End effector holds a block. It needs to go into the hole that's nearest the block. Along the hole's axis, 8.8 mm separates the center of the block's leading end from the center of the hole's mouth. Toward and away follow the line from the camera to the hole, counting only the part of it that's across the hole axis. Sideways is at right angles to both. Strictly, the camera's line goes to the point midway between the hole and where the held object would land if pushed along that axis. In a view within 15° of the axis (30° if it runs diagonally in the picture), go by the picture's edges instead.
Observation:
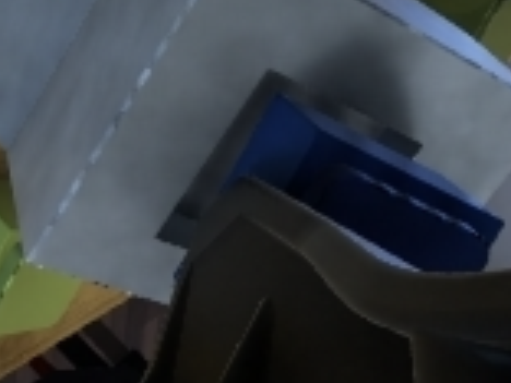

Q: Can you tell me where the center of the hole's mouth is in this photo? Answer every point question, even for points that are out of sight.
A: (292, 190)
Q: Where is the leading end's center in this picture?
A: (311, 225)
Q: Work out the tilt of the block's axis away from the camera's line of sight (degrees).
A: 30°
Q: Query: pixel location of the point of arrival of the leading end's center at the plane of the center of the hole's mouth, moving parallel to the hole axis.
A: (292, 193)
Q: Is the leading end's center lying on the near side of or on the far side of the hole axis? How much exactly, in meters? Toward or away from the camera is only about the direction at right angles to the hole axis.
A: far side, 0.0006 m
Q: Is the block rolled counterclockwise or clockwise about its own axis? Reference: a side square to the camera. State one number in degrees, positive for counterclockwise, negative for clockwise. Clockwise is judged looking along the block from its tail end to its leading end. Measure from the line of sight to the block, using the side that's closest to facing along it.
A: +23
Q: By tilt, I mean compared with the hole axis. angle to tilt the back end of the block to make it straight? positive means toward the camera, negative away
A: -13°
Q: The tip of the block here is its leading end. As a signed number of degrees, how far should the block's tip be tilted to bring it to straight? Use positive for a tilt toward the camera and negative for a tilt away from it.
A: +13°
